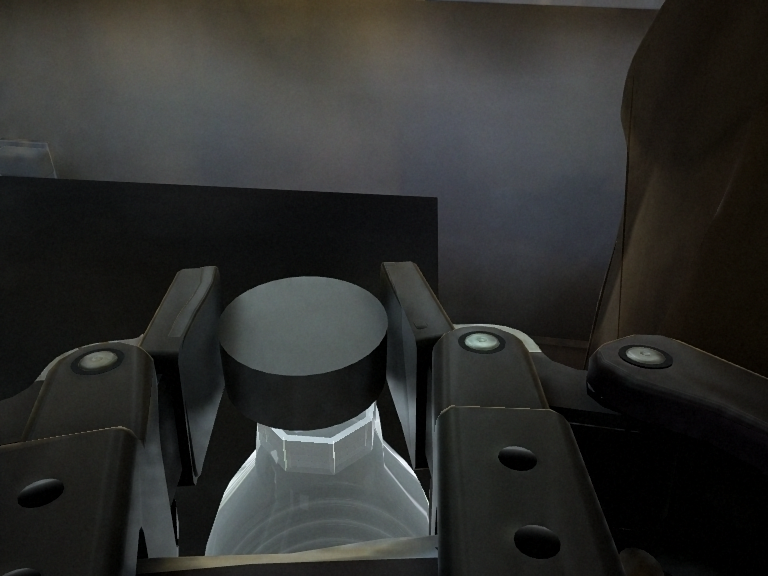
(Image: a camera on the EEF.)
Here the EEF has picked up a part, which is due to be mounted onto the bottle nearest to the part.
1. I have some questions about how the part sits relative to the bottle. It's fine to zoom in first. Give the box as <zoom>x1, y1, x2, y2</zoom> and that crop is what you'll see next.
<zoom>180, 310, 440, 570</zoom>
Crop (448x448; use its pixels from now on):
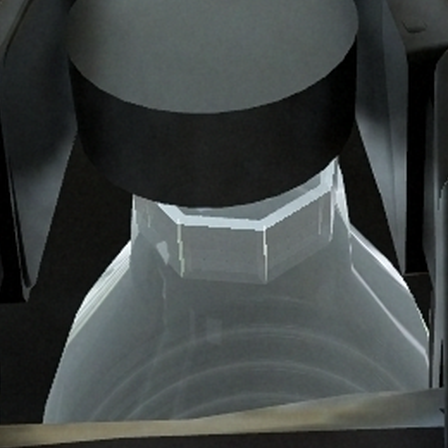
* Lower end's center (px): (218, 108)
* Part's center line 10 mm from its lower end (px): (214, 33)
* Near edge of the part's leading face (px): (222, 208)
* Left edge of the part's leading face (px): (78, 118)
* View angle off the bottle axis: 47°
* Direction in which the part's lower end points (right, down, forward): [-0.02, 0.84, 0.54]
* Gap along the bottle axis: 11 mm
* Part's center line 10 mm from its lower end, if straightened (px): (213, 34)
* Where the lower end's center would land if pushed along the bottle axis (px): (222, 181)
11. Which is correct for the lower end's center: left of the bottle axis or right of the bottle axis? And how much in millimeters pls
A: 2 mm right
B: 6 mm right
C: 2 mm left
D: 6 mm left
C
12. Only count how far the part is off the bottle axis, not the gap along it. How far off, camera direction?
4 mm too close to the camera.
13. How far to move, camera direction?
4 mm away from the camera.
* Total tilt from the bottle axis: 1°
